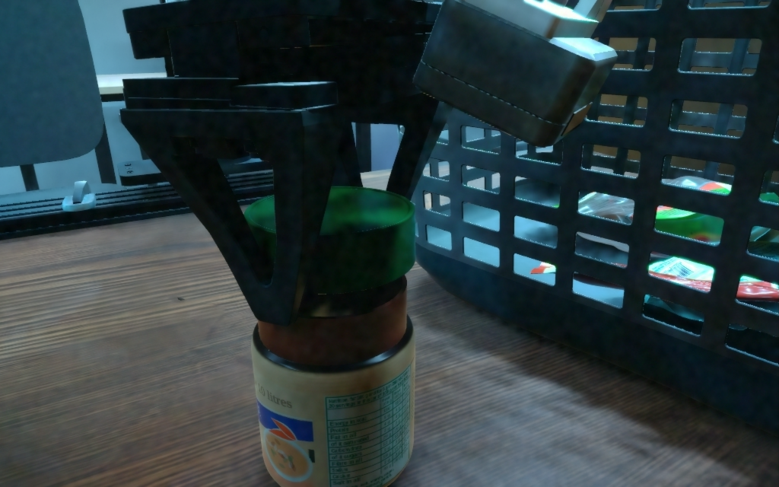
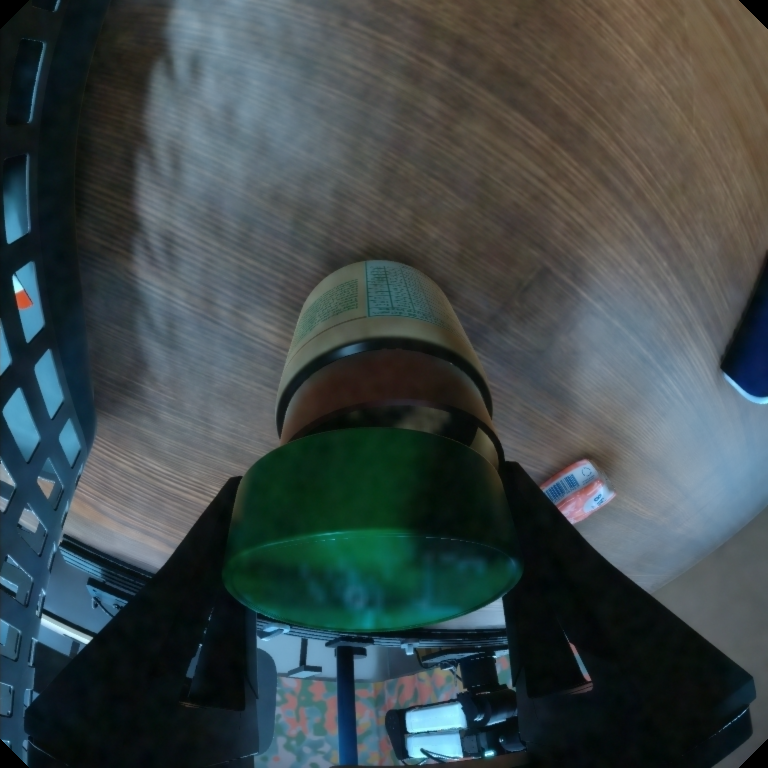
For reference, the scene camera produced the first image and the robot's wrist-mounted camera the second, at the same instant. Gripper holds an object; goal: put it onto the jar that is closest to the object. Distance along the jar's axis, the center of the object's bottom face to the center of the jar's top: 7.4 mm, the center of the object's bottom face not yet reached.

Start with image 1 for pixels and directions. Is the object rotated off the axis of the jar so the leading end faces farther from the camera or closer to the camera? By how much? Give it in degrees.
Closer, 1°

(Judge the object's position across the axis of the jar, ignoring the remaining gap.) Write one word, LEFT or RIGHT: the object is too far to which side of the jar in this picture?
RIGHT

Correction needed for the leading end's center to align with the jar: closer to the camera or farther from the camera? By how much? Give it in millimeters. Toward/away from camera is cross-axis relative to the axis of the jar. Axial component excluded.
Closer, 6 mm

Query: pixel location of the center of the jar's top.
(332, 281)

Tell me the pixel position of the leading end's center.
(332, 257)

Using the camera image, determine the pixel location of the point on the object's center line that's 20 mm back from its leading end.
(330, 209)

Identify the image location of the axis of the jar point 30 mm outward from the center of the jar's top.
(328, 208)

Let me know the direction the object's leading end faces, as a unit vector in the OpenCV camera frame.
[0.01, 0.93, 0.36]

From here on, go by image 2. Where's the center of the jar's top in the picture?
(391, 488)

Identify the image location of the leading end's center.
(370, 520)

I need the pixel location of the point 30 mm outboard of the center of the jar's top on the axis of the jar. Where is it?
(402, 601)

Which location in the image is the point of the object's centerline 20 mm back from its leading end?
(374, 596)

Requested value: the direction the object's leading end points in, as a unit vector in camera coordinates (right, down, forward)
[-0.06, -0.61, 0.79]

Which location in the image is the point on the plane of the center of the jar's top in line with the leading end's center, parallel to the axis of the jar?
(369, 496)

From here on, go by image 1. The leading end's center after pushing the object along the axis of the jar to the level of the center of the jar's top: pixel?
(333, 274)

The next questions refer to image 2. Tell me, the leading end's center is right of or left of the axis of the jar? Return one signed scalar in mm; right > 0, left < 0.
-6

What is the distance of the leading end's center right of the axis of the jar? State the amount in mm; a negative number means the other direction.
-6
